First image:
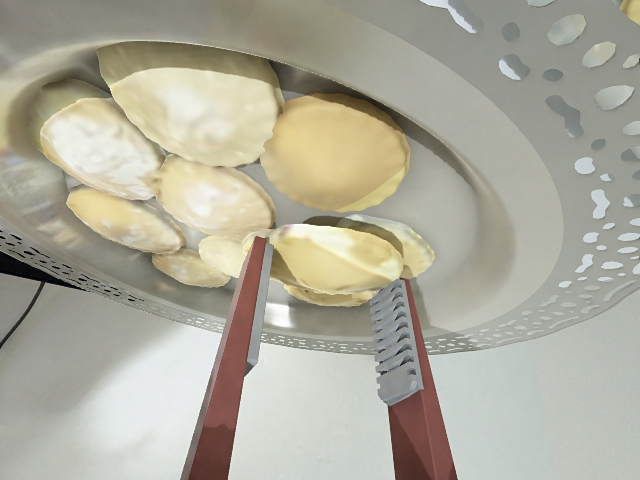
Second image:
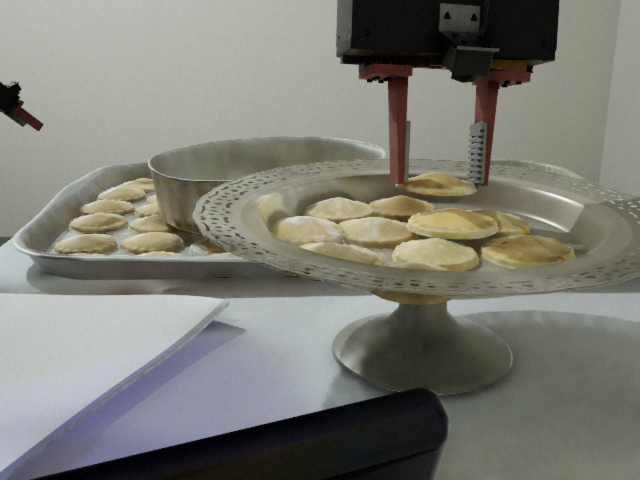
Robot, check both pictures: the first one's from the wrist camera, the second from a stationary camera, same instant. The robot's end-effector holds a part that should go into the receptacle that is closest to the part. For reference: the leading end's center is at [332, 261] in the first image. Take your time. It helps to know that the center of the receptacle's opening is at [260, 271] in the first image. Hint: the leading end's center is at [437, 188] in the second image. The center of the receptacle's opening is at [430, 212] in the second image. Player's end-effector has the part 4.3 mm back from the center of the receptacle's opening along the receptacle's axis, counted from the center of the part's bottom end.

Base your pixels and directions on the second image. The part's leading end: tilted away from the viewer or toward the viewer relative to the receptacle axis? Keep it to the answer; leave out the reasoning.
toward
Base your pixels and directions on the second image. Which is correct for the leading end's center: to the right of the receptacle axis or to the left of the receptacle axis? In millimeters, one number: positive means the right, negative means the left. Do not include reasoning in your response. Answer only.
+4
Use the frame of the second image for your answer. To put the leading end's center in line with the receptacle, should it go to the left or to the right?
left
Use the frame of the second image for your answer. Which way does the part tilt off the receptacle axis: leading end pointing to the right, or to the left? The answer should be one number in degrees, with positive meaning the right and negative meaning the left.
-2
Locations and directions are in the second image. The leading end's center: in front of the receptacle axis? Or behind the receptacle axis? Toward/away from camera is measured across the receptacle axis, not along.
behind
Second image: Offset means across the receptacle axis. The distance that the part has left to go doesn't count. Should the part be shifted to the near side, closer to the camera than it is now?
Yes
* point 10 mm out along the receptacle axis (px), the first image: [255, 290]
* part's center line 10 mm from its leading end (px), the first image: [331, 285]
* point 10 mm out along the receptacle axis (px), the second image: [430, 196]
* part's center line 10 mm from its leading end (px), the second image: [438, 174]
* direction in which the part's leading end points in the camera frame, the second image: [-0.05, 0.97, 0.25]
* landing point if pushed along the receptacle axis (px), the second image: [436, 194]
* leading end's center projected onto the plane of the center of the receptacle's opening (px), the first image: [334, 252]
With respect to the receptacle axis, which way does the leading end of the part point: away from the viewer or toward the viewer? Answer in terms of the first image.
away
